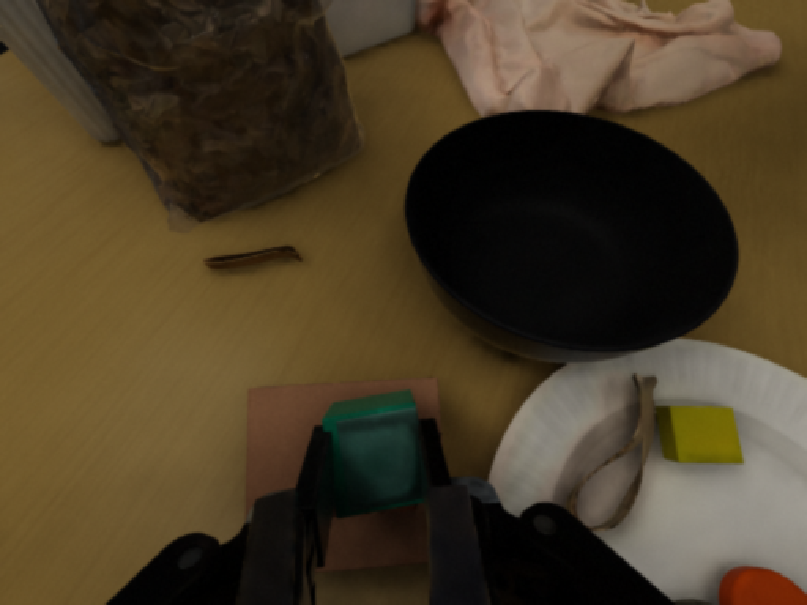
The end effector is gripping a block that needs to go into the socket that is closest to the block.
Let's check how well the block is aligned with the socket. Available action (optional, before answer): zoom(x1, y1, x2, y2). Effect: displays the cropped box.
zoom(260, 290, 540, 570)
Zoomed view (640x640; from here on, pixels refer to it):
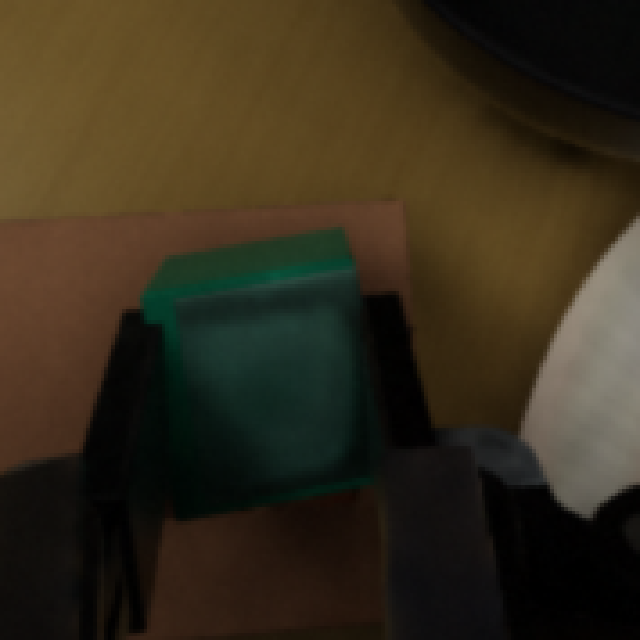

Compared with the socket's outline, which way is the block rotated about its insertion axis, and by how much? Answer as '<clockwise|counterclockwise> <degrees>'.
counterclockwise 7

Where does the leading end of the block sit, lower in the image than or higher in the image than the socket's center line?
higher

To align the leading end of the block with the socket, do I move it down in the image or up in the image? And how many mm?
down, 13.5 mm

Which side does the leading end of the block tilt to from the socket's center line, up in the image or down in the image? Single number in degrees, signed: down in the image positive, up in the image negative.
-9

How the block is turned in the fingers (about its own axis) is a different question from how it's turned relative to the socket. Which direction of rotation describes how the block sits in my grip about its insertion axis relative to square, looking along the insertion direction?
Counterclockwise

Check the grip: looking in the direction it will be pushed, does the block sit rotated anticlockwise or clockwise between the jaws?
It sits rotated anticlockwise between the jaws.

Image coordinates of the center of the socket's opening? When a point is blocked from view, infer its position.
(256, 402)

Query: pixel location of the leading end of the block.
(269, 336)

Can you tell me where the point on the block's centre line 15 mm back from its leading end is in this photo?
(267, 365)

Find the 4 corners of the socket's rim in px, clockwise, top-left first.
(156, 304), (347, 292), (359, 503), (159, 519)

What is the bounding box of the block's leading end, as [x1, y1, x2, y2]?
[163, 225, 375, 449]

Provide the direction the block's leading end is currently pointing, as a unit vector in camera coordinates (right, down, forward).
[-0.04, 0.04, 1.00]

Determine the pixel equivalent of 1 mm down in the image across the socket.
5.6

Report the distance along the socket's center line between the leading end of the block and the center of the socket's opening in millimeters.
Unclear when looking along the axis: roughly 0 to 19 mm. A side view would help.

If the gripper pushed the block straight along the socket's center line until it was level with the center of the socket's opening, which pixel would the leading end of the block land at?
(270, 327)
